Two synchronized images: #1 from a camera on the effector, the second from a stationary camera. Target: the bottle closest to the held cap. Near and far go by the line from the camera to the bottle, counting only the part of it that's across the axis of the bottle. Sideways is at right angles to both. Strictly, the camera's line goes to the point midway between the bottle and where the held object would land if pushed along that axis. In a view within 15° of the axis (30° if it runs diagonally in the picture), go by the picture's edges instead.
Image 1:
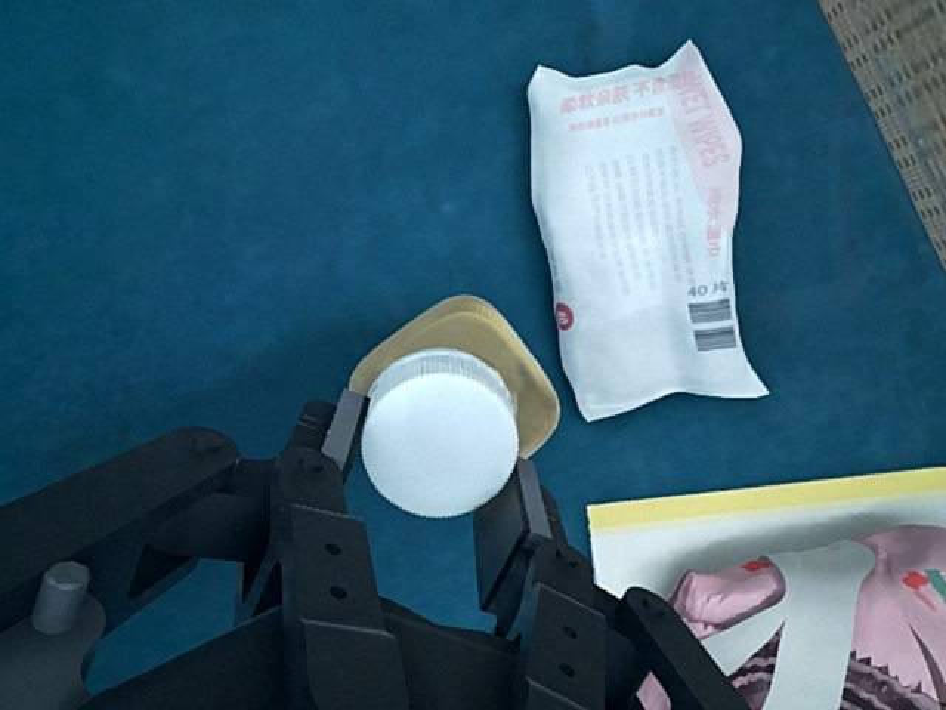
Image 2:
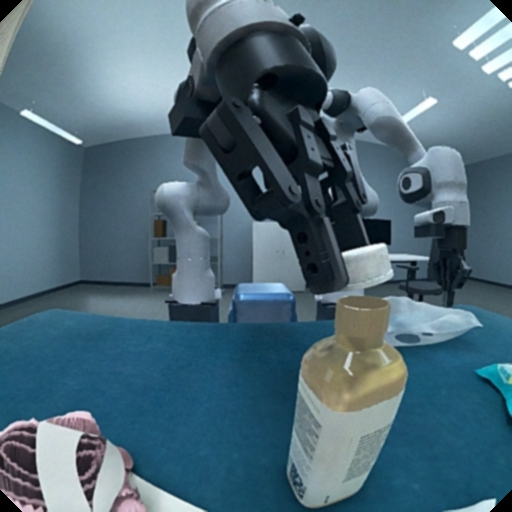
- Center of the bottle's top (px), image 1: (458, 411)
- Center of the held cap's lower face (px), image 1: (438, 420)
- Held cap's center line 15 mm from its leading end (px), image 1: (439, 443)
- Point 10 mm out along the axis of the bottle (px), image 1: (459, 414)
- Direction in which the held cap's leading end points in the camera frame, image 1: [-0.06, -0.28, 0.96]
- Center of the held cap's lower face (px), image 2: (362, 281)
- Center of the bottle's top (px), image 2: (363, 301)
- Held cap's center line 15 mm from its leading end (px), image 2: (357, 256)
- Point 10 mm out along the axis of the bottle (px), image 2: (365, 284)
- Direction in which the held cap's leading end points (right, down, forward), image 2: [0.25, 0.97, -0.02]
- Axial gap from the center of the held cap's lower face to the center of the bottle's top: 10.7 mm
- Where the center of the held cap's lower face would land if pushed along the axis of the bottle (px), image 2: (361, 299)
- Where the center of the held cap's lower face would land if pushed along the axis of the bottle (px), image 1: (438, 416)
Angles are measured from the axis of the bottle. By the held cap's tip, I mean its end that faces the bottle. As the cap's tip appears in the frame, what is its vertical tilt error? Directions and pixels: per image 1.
Tip tilted up
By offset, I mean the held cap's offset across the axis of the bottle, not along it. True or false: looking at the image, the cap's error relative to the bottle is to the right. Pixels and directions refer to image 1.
False
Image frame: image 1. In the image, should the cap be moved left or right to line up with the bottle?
Right
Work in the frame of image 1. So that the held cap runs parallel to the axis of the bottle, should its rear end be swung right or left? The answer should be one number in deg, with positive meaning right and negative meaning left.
-1
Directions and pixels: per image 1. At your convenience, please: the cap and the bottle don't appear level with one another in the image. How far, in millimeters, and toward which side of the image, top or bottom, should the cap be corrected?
Toward the top, 1.4 mm
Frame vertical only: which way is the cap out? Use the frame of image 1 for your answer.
Toward the bottom
